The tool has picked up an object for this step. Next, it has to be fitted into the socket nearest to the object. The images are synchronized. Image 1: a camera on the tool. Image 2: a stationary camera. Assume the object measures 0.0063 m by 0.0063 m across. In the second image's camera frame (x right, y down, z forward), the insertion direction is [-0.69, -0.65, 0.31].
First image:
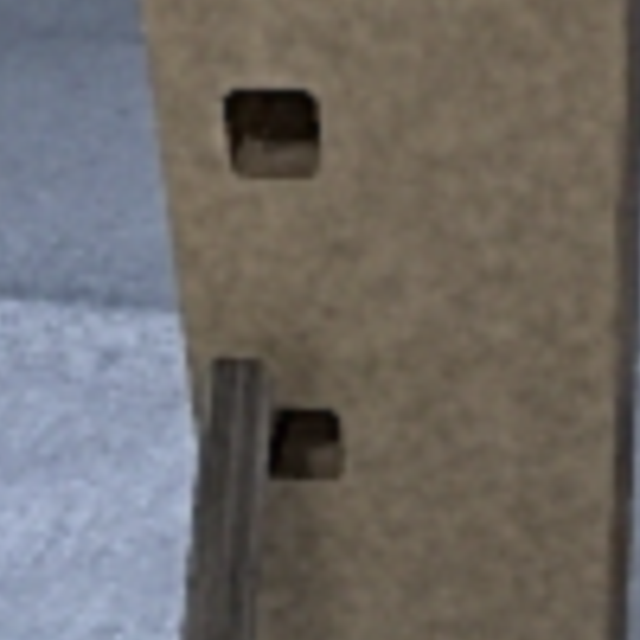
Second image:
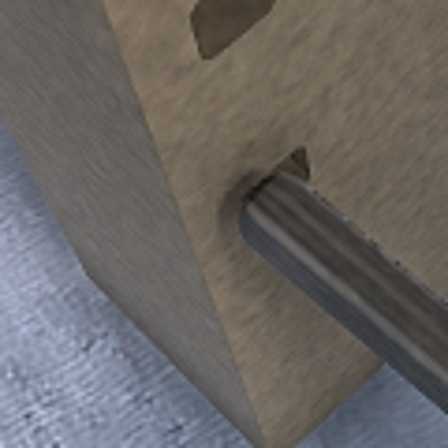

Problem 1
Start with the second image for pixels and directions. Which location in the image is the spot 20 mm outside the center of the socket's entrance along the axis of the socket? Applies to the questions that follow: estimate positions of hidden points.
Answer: (420, 323)
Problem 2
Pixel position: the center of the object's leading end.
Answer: (252, 192)
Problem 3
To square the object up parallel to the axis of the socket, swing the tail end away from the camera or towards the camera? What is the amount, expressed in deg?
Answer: 17° towards
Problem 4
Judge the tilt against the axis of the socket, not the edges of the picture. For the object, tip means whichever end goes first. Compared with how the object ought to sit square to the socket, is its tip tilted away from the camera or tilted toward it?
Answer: Toward it
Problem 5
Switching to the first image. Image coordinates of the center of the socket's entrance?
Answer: (300, 443)
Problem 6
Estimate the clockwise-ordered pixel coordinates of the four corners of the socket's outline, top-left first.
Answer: (254, 405), (340, 408), (345, 481), (262, 477)
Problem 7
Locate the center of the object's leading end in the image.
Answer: (239, 372)
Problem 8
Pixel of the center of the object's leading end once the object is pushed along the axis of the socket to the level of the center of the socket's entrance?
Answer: (246, 354)
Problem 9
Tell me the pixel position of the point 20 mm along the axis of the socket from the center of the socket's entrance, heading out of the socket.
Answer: (258, 568)
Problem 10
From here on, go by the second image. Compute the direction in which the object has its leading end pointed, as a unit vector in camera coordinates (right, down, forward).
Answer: [-0.76, -0.65, 0.02]
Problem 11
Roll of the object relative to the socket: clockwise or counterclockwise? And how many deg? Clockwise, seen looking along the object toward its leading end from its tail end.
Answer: 10° clockwise
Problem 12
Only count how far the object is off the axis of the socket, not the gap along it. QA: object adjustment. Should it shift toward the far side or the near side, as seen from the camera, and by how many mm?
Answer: Far side, 10.5 mm
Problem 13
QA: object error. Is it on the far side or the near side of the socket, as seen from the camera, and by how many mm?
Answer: Near side, 10.5 mm
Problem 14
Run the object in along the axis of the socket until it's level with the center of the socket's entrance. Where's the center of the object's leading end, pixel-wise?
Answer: (230, 171)
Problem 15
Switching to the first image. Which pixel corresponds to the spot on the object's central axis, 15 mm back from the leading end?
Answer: (229, 497)
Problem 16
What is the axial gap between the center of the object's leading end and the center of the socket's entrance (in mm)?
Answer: 3.1
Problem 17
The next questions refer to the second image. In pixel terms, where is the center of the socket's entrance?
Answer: (277, 188)
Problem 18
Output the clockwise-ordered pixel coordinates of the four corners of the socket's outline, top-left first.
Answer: (239, 196), (304, 141), (311, 180), (250, 233)
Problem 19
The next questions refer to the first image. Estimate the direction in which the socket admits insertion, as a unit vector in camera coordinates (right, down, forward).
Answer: [0.20, -0.64, 0.74]
